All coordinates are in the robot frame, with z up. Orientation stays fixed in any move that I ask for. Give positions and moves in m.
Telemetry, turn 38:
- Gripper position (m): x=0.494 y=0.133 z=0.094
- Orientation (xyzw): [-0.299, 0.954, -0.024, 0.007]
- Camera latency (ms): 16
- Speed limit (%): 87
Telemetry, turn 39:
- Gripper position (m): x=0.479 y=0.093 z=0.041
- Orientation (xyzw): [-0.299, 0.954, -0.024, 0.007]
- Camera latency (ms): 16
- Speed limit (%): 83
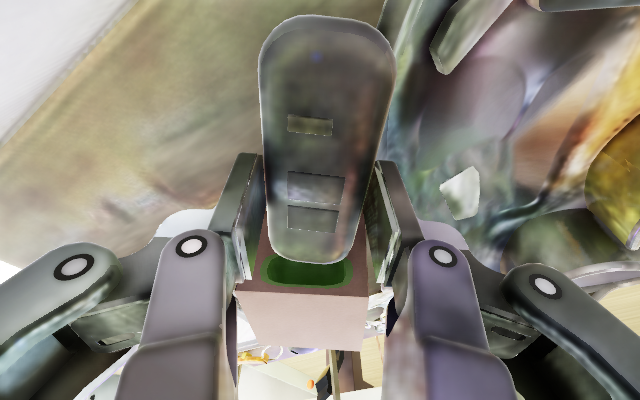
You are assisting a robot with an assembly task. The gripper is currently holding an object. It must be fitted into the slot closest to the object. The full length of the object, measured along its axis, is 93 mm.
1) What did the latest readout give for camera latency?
16 ms
